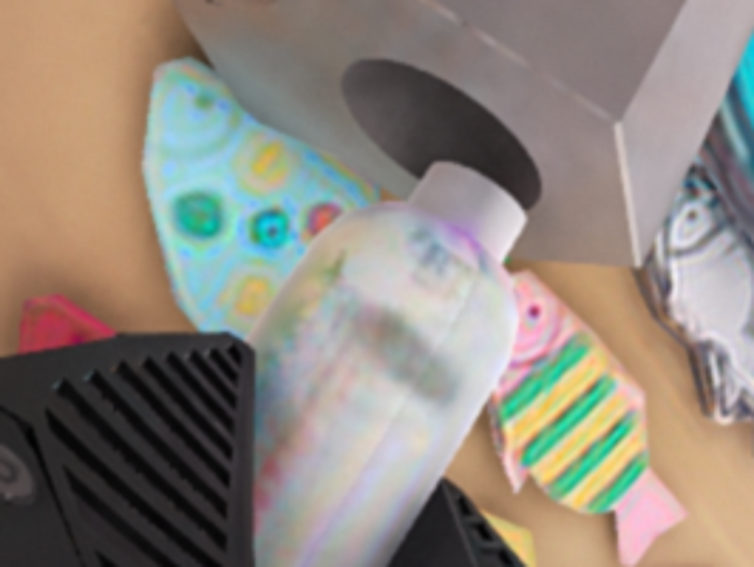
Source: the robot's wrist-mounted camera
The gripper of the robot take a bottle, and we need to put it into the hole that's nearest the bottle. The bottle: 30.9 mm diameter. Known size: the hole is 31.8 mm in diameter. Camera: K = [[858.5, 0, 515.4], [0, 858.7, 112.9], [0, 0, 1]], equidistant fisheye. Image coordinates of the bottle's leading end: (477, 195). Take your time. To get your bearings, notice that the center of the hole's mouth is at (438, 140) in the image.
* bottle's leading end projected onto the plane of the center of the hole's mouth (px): (483, 187)

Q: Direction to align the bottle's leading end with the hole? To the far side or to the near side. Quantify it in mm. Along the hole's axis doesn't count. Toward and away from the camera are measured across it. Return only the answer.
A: near side, 4.8 mm

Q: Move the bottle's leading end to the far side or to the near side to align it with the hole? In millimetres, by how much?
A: near side, 4.8 mm
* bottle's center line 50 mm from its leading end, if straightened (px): (282, 503)
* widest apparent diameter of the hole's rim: 234 px
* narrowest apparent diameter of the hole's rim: 97 px
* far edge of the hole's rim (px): (417, 178)
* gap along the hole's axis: 1.5 mm
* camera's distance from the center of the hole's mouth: 11.7 cm
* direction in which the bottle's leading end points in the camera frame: [0.49, -0.76, 0.44]

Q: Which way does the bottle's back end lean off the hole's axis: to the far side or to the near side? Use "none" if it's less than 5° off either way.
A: none

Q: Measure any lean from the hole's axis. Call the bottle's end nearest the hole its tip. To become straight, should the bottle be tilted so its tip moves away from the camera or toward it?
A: It should be tilted so its tip moves away from the camera.
